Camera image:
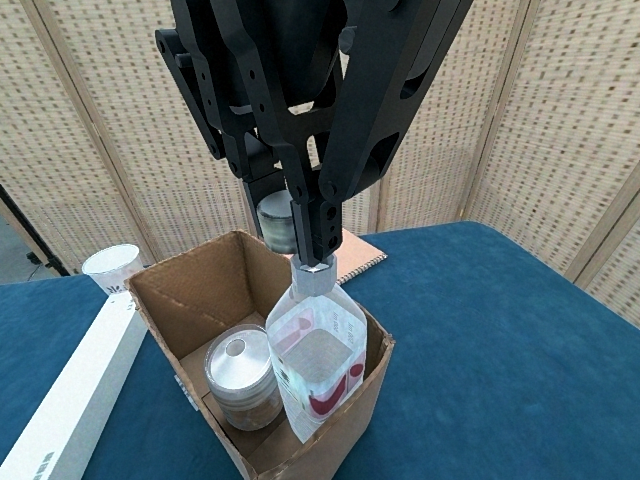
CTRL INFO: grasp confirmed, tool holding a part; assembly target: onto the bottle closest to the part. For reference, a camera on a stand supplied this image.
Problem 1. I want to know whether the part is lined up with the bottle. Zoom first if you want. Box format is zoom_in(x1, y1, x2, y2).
zoom_in(240, 180, 360, 300)
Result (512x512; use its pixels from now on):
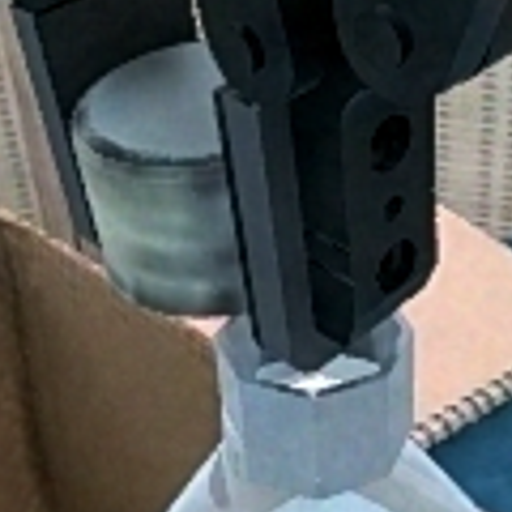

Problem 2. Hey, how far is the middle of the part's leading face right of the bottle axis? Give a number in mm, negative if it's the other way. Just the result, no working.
-10.0

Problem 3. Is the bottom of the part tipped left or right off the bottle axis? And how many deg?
Right, 3°

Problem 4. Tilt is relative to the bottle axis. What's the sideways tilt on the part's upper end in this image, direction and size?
Left, 3°

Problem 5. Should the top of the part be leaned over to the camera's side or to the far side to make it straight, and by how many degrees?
To the far side, 3 degrees.

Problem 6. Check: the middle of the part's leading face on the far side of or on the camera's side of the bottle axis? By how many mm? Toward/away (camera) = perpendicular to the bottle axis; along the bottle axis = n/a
Far side, 6.2 mm

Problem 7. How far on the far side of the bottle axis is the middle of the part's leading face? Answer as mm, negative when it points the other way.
6.2
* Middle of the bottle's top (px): [313, 332]
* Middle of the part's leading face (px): [228, 238]
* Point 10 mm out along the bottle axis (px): [309, 269]

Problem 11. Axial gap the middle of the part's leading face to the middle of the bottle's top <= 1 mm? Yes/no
No
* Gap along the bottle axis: 11.8 mm
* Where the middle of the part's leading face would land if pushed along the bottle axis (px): [236, 311]
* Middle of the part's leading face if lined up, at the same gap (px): [308, 257]
